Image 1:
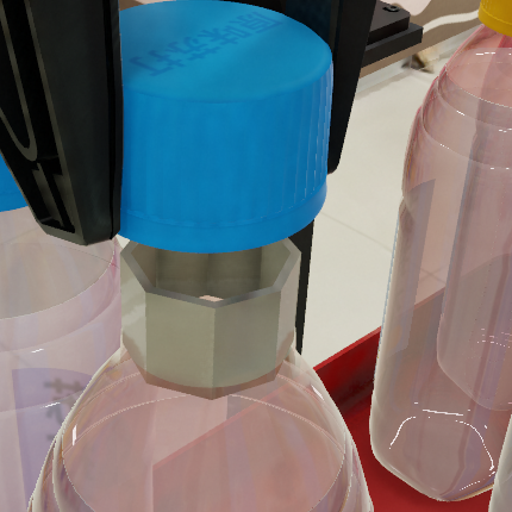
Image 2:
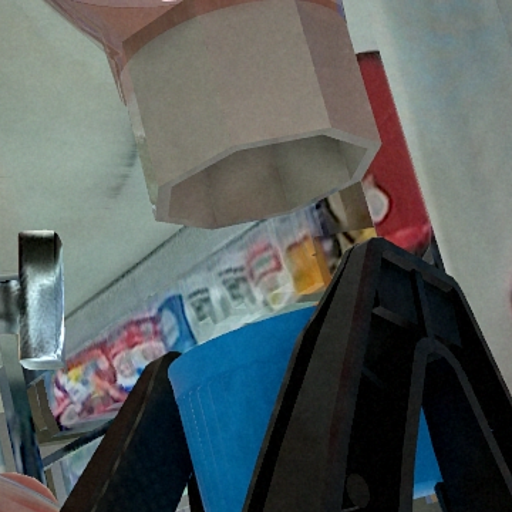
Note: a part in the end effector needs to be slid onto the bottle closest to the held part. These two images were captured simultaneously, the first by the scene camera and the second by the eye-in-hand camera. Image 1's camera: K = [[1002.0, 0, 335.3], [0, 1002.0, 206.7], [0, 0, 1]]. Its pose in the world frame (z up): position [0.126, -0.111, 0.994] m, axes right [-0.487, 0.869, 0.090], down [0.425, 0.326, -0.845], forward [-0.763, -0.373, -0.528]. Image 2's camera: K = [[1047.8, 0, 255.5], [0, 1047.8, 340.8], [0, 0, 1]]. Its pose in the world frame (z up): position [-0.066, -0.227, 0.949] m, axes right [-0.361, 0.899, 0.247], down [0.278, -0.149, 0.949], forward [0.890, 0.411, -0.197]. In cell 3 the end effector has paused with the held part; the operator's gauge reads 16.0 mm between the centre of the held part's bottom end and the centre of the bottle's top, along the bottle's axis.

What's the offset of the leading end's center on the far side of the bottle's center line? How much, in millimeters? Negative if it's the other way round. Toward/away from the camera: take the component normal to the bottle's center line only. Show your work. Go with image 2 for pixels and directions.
Image 2: leading end at (305, 339), bottle at (265, 183)
Image 1: leading end at (204, 183), bottle at (211, 252)
Let g be the gap along the axis, d the offset away from image 2's camera, and s the offset to the right in image 2
s ≈ -0.3 mm
In image 2 it looks 17.7 mm out along the axis: 0.94 g + 0.33 d = 17.7
In image 1 it looks 8.8 mm out along the axis: 0.82 g - 0.57 d - 0.07 s = 8.8
Solving: g = 16.1 mm, d = 7.8 mm
Answer: 7.8
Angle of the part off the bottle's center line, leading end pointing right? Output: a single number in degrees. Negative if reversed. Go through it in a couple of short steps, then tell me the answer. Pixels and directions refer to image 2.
Leading end at (305, 339)
10 mm back along its center line: (328, 426)
If it were straight, that would be at (328, 426)
The difference has a component of 0.5 px left
At about 9.18 px/mm, that's 0.5 / 9.18 = 0.1 mm
Its rear end leans asin(0.1 / 10) = 1° that way, so its leading end points right
Answer: 1
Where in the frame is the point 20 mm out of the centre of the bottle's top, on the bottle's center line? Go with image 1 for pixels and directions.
(215, 128)
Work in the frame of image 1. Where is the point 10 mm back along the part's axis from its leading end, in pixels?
(206, 113)
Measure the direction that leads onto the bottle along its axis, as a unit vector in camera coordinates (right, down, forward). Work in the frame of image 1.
[-0.09, 0.84, 0.53]
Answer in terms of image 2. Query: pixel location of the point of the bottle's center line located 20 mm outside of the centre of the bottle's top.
(314, 361)
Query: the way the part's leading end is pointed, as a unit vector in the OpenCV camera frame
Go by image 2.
[-0.24, -0.95, 0.20]
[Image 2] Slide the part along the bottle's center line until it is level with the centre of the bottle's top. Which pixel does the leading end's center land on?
(269, 206)
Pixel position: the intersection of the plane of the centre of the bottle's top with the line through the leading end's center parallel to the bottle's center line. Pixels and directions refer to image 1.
(202, 284)
